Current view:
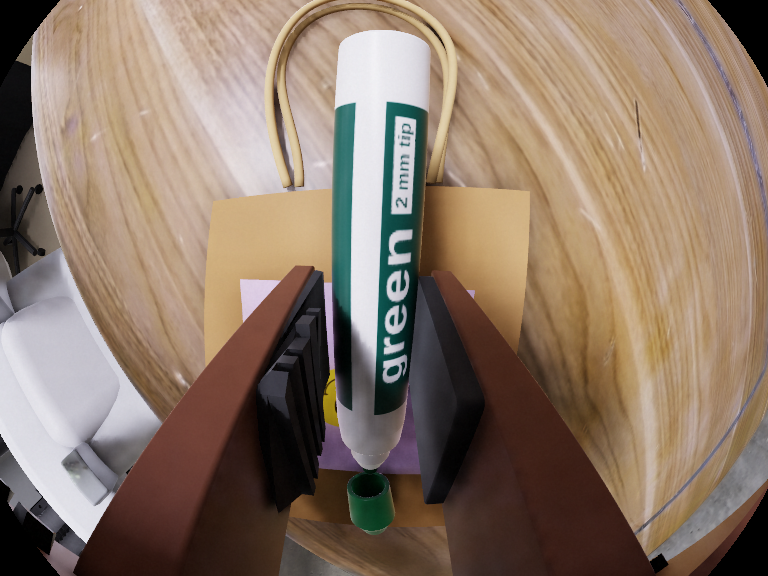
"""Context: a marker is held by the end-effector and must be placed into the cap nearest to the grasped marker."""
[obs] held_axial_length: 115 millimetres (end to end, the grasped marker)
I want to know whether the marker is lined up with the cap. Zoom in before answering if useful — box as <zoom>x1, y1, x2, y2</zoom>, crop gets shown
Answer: <zoom>310, 370, 470, 530</zoom>
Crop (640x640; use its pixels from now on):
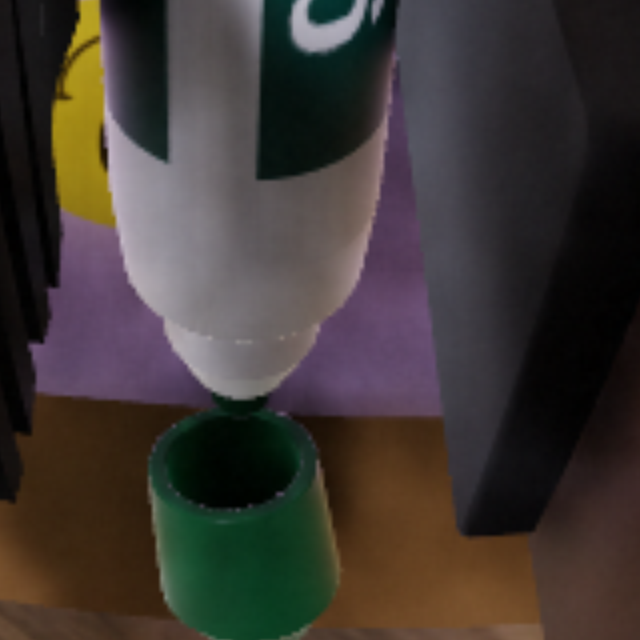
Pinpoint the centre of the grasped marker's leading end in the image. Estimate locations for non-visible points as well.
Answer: [239, 412]
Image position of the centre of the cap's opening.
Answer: [232, 459]
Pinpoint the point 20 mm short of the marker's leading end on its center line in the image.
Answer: [243, 262]
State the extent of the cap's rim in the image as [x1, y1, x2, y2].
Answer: [165, 414, 300, 507]
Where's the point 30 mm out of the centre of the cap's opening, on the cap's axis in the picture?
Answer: [196, 209]
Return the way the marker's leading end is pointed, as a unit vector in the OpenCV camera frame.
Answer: [-0.04, 0.94, 0.35]
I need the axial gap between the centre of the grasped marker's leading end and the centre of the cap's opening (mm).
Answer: 12.2
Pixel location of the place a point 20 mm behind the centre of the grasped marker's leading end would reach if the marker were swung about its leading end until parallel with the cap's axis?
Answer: [215, 227]
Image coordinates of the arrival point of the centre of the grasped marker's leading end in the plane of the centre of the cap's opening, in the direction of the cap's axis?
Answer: [252, 502]
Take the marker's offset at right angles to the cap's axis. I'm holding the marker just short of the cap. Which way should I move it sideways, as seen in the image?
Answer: Left.
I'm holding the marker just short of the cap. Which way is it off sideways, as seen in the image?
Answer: Right.
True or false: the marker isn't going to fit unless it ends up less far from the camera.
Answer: False
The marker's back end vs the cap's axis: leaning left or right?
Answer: Right
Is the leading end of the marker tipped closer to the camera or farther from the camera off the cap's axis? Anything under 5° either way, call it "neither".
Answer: Farther
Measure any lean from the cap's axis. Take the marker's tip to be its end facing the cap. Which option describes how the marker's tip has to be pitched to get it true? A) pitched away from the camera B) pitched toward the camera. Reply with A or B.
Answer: B
